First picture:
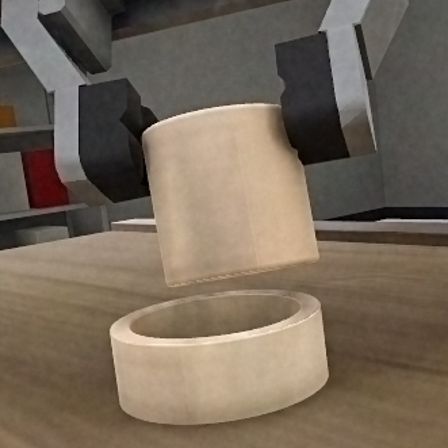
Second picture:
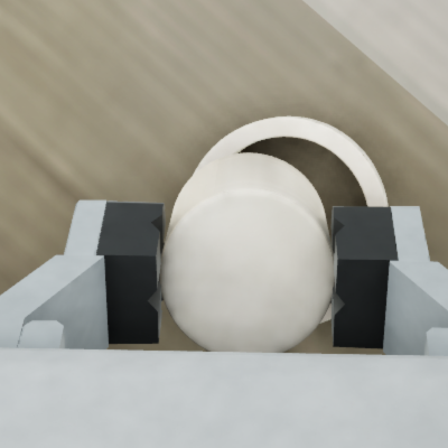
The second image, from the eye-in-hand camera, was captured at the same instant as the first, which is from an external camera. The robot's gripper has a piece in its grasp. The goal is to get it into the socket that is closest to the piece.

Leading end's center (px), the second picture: (248, 228)
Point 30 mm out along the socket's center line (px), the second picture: (271, 240)
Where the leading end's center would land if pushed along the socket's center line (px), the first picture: (248, 311)
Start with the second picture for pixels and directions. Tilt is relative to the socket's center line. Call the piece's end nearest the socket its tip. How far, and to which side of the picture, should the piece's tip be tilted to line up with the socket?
5° to the right
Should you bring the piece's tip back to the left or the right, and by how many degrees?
The right, 5°
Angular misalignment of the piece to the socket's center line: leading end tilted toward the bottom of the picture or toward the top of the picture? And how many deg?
Up, 10°
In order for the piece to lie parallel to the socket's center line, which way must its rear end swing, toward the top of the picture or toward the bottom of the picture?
Up
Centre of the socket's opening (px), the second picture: (284, 222)
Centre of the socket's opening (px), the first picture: (216, 314)
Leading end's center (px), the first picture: (243, 274)
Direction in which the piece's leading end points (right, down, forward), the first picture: [0.17, 0.99, -0.01]
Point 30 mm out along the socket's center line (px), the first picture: (196, 157)
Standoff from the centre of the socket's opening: 7 mm
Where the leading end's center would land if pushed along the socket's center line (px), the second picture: (252, 224)
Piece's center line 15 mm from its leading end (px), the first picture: (230, 196)
